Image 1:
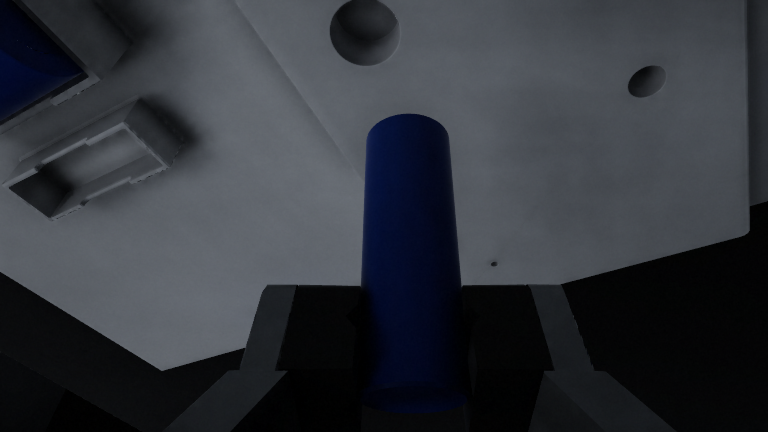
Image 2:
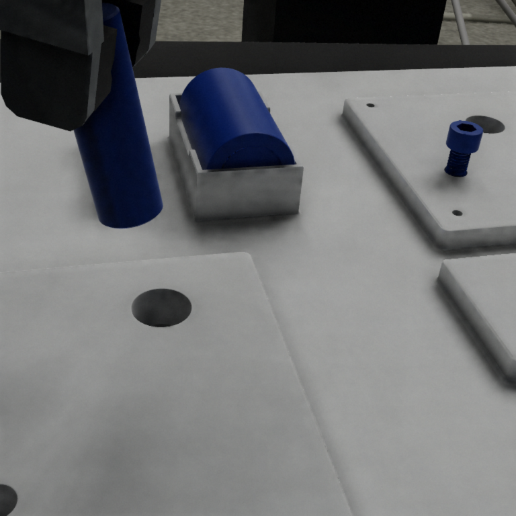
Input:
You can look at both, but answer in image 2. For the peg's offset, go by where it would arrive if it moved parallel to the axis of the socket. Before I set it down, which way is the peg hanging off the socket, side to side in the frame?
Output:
Left
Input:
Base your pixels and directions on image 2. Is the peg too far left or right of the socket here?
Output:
left
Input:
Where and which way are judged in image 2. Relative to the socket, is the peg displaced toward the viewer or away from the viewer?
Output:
Toward the viewer
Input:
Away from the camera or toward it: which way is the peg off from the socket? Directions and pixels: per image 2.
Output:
toward
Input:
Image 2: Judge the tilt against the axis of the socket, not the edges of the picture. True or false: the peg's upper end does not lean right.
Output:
true
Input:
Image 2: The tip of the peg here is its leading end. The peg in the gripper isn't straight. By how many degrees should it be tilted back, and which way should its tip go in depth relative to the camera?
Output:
3.5°, tip away from the camera
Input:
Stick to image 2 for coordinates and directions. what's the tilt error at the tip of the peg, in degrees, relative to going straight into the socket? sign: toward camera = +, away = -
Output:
+3.5°
